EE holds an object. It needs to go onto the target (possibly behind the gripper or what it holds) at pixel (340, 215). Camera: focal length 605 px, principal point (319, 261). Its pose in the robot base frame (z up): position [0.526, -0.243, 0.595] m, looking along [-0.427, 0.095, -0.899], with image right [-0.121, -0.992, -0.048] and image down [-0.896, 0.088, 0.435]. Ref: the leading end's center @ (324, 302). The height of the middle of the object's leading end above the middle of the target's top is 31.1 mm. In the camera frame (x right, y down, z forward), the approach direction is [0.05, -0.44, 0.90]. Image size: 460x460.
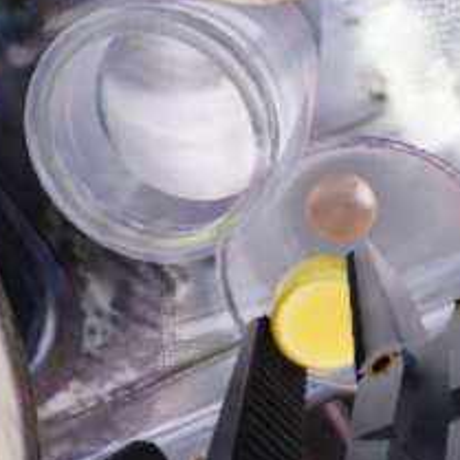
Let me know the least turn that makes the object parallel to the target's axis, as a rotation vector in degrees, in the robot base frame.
[-4, 0, 0]
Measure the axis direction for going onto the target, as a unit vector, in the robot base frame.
[0.00, 0.00, -1.00]
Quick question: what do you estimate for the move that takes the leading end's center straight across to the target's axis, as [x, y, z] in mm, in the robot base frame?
[15.9, -6.1, 0.0]
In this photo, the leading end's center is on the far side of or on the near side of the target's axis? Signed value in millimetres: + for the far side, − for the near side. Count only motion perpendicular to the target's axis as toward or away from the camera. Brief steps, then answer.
Leading end at (324, 302), target at (340, 215)
Gap along the axis ≈ 31.1 mm
Pushed straight on, it lands at (328, 258)
Its miss has a component of 44.1 px to the far side
Scale that way ≈ 2.65 px/mm
Offset = 44.1 / 2.65 = 16.6 mm
So: 16.6
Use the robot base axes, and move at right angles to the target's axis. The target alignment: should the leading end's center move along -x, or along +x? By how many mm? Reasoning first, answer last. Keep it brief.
Move right ≈ 3.3 mm, along [-0.17, -0.99, 0.00]
Move to the far side ≈ -16.6 mm, along [-0.99, 0.17, 0.00]
x: 3.3 × -0.17 + -16.6 × -0.99 = 15.9 mm
So: +x, 15.9 mm
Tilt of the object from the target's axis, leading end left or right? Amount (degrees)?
Left, 4°
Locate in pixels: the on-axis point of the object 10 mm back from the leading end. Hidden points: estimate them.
(325, 319)
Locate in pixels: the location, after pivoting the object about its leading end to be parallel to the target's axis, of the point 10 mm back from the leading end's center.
(323, 319)
